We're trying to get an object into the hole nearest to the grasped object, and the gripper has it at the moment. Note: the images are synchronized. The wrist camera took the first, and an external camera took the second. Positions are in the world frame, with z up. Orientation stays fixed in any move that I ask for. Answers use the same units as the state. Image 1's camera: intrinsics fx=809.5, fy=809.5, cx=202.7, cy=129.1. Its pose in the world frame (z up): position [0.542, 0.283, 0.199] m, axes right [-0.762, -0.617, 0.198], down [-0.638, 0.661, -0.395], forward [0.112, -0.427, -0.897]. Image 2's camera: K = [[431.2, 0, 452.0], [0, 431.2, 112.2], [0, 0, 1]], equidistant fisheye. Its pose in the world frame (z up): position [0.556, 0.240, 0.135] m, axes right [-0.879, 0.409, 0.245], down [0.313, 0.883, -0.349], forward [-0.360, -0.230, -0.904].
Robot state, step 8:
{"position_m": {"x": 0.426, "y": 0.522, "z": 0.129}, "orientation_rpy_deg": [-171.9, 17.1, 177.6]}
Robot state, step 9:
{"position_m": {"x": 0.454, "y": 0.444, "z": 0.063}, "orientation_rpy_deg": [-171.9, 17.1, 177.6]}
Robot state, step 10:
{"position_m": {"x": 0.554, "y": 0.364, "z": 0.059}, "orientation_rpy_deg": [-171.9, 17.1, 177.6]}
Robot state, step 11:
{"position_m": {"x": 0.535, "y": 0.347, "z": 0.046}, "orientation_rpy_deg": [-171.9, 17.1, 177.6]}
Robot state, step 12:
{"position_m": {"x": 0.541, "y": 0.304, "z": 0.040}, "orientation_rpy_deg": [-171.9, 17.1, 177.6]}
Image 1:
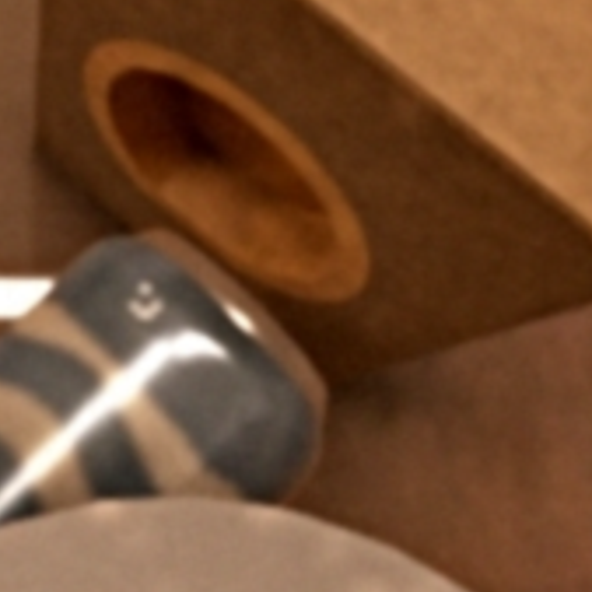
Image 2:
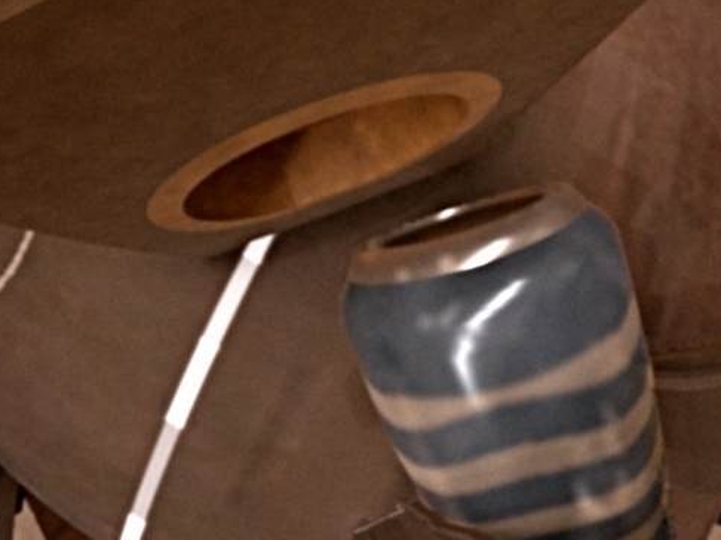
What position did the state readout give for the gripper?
{"x": 0.541, "y": 0.304, "z": 0.040}
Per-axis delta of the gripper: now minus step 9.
{"x": 0.087, "y": -0.140, "z": -0.023}
